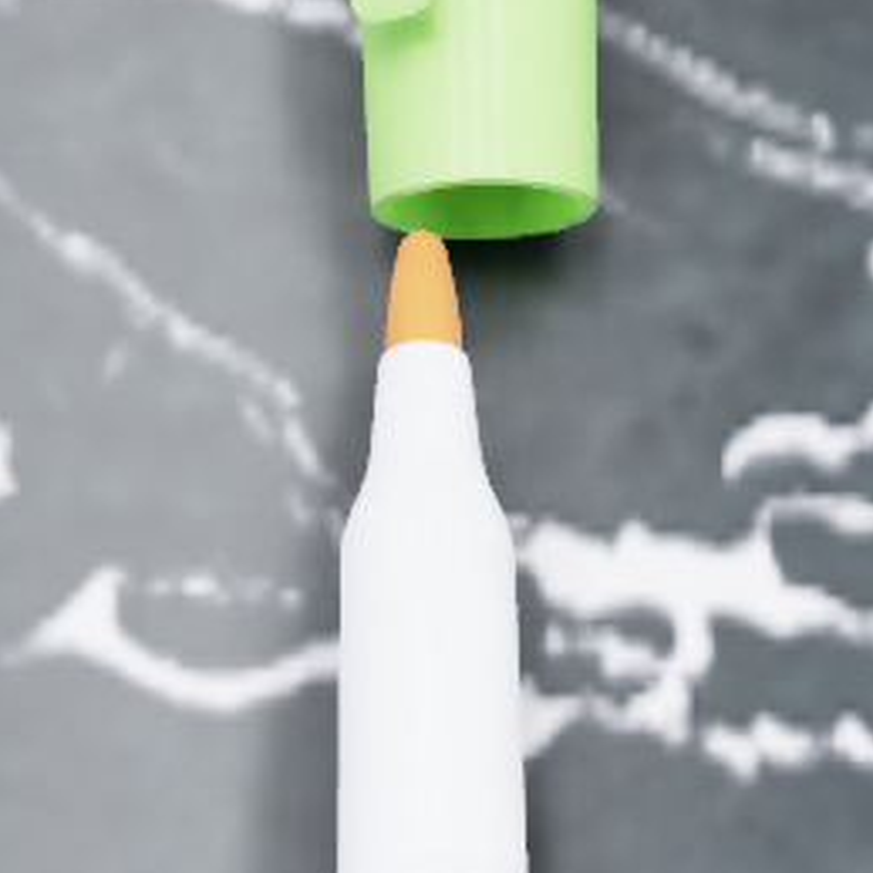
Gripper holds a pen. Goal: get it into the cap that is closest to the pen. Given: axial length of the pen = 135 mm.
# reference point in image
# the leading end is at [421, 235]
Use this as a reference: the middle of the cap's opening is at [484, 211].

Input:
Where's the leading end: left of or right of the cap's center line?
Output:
Left

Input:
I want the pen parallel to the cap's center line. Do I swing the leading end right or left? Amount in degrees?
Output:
0°
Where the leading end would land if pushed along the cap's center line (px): [420, 195]
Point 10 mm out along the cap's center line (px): [490, 424]
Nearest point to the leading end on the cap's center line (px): [485, 250]

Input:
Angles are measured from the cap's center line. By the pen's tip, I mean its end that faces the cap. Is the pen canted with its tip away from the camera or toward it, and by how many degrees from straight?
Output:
Tip away from the camera, 16°

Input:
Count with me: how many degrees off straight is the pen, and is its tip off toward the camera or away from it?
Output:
16 degrees, away from the camera.

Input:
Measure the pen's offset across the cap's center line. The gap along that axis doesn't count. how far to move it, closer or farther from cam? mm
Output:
farther, 3.1 mm
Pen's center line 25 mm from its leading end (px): [430, 738]
